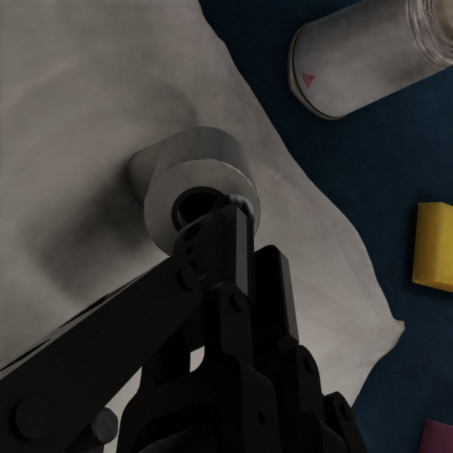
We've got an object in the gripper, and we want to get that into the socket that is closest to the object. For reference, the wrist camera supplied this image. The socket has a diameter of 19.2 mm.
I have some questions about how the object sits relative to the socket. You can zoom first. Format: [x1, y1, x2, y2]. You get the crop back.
[150, 120, 350, 320]
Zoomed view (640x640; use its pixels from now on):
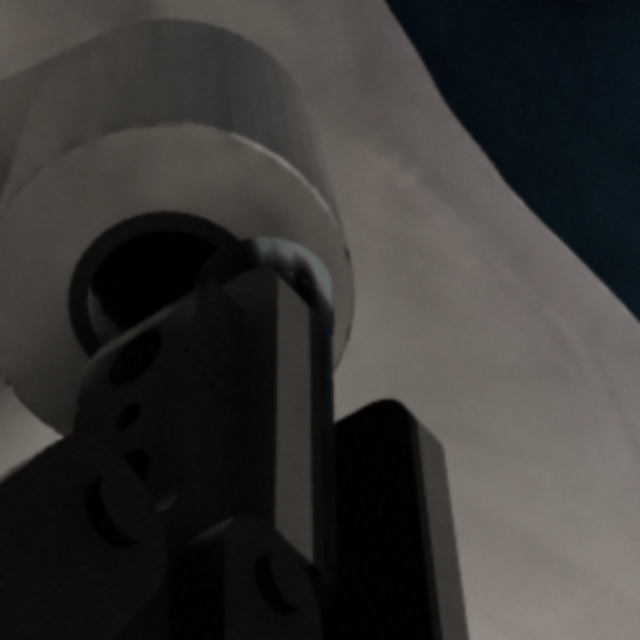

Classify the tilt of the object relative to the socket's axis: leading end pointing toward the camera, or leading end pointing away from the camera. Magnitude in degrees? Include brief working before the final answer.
If it were straight, the object would be seen about 24° from end-on
It's seen about 39° from end-on
Its rear end leans 39 - 24 = 15° away from the camera, so its leading end points toward the camera
Answer: Toward, 15°

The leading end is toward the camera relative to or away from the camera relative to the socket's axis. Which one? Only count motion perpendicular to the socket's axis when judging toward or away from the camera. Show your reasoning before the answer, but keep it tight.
Leading end at [264, 291], socket at [167, 304]
Gap along the axis ≈ 8.4 mm
Pushed straight in, it lands at [260, 263]
Its miss has a component of 37.6 px toward the camera
Scale that way ≈ 7.62 px/mm
Offset = 37.6 / 7.62 = 4.9 mm
Answer: Toward
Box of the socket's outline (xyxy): [88, 230, 246, 375]
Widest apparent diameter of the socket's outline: 158 px
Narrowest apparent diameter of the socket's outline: 144 px
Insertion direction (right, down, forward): [-0.03, -0.43, 0.90]
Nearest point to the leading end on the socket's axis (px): [166, 333]
